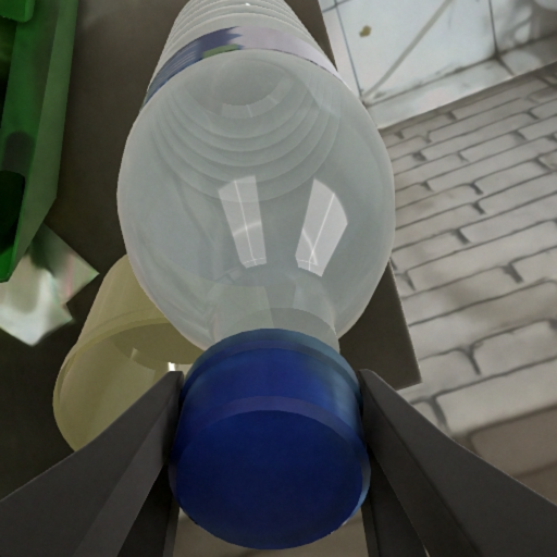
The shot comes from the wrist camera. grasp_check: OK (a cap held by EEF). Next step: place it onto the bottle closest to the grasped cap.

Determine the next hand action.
Swing the cap's rear end 4.7 deg to the right and 7.7 deg away from the viewer, pivoting on its leading end. Shift the cap 2.6 mm to the right and 2.5 mm toward the viewer. Then guide it straight on.
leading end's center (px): x=271, y=406
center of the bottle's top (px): x=278, y=358
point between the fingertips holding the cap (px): x=270, y=394
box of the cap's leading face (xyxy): [181, 328, 362, 475]
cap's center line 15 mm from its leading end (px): x=269, y=462
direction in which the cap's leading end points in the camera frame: [0.01, -0.43, 0.90]
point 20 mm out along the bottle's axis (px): x=288, y=431
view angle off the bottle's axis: 41.1 deg
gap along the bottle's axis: 11.1 mm
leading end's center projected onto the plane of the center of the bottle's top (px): x=267, y=368
